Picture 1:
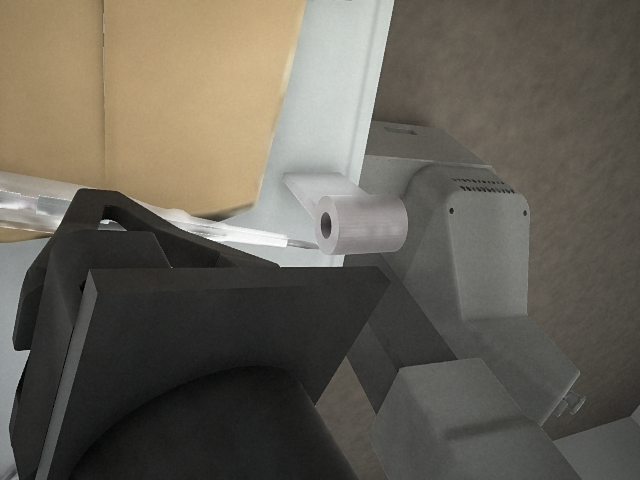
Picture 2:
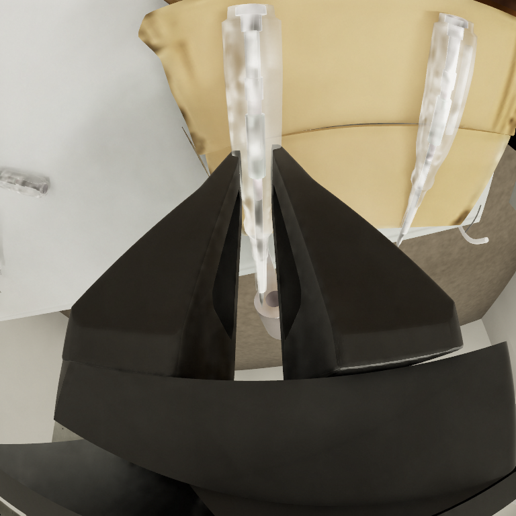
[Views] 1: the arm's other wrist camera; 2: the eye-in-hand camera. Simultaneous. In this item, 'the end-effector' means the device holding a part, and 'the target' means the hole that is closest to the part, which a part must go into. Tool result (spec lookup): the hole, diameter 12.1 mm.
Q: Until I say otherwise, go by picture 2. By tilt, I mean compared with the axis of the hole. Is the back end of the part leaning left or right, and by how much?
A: Right, 12°

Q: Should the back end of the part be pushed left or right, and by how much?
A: Left, 12°

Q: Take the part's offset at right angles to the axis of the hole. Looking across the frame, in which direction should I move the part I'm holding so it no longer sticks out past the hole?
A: To the right.

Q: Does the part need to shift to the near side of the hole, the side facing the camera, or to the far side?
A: far

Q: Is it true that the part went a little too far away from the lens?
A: No
